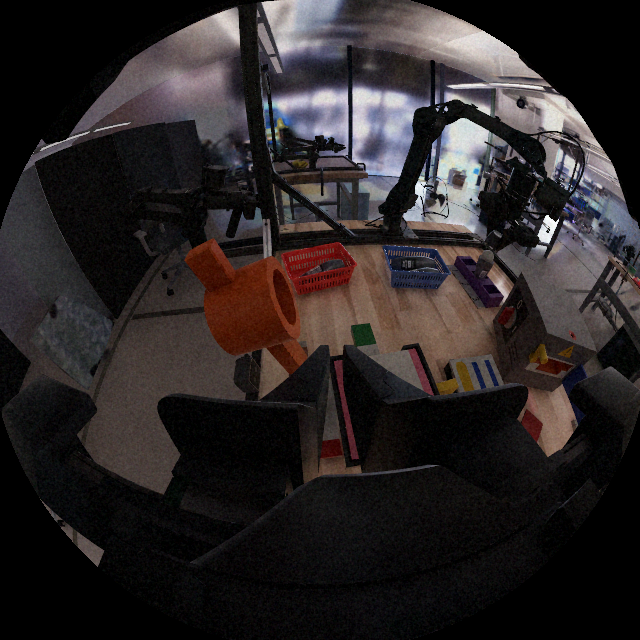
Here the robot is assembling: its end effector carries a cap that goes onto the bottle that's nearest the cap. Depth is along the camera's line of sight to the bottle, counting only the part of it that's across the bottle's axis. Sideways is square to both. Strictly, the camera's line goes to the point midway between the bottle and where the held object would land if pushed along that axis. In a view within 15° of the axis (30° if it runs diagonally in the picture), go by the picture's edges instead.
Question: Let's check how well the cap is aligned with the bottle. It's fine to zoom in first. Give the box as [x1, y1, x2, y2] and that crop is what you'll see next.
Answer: [450, 180, 550, 280]
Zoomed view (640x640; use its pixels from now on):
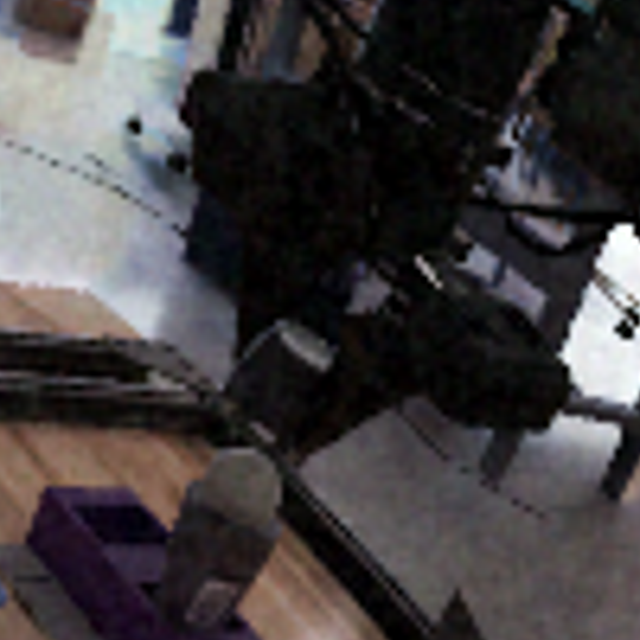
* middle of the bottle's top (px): [256, 454]
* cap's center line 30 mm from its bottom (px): [307, 348]
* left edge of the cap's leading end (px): [227, 376]
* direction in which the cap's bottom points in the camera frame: [0.02, 0.55, 0.84]

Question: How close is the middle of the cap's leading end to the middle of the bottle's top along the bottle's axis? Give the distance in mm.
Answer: Unclear from this far: about 0 to 38 mm. A closer look would settle it.
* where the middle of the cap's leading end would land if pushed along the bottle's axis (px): [255, 457]

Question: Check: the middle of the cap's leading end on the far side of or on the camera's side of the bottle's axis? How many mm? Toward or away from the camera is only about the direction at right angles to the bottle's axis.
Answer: Can't tell exactly from this view: probably between 12.0 mm to the camera's side and 17.0 mm to the far side. I'd look again from closer, or from another side.

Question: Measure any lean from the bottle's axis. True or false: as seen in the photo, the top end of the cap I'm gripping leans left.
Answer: False

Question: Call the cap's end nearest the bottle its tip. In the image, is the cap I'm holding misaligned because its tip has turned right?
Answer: No
